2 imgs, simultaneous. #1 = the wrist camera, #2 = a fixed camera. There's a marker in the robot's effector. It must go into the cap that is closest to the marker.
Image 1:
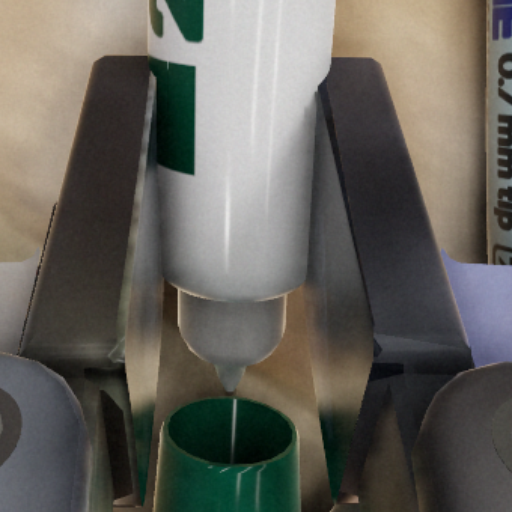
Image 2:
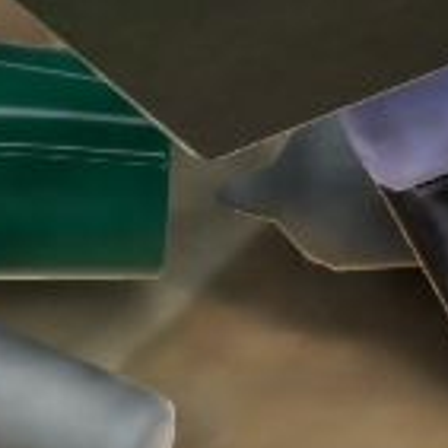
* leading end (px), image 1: (229, 388)
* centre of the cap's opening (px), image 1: (230, 429)
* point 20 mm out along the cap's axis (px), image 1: (239, 258)
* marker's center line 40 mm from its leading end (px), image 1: (245, 36)
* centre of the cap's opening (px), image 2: (167, 170)
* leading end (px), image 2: (216, 196)
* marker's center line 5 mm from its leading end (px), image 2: (286, 191)
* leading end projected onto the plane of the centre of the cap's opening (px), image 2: (165, 194)
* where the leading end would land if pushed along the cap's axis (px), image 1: (228, 418)

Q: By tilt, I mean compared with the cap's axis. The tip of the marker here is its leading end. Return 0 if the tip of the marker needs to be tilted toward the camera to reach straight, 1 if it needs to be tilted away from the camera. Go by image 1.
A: 0

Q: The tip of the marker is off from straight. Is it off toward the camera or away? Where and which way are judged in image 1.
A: away

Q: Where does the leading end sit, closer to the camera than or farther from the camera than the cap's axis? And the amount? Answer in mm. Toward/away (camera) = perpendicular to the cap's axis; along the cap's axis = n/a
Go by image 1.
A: farther, 2.3 mm
